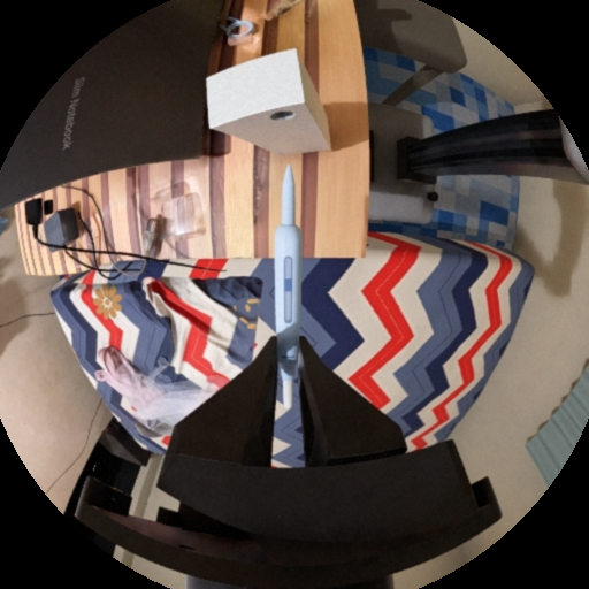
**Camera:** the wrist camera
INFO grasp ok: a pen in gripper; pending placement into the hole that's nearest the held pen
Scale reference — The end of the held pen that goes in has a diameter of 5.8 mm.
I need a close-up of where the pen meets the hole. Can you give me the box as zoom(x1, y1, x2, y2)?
zoom(200, 80, 340, 220)
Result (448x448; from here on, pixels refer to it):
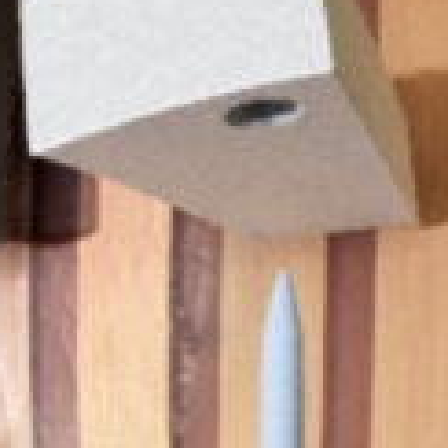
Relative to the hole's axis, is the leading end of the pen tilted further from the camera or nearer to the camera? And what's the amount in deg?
4° further
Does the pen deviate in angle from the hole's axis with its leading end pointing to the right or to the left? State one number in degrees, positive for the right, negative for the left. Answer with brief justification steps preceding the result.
Leading end at (283, 270)
20 mm back along its center line: (282, 412)
If it were straight, that would be at (300, 411)
The difference has a component of 17.6 px to the left
At about 7.33 px/mm, that's 17.6 / 7.33 = 2.4 mm
Its tail end leans asin(2.4 / 20) = 7° that way, so its leading end points to the right
Final answer: +7
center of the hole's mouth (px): (264, 114)
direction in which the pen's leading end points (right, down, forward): [0.01, -0.94, -0.34]
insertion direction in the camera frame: [-0.11, -0.90, -0.41]
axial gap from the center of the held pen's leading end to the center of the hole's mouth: 24.0 mm
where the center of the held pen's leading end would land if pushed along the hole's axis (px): (264, 113)
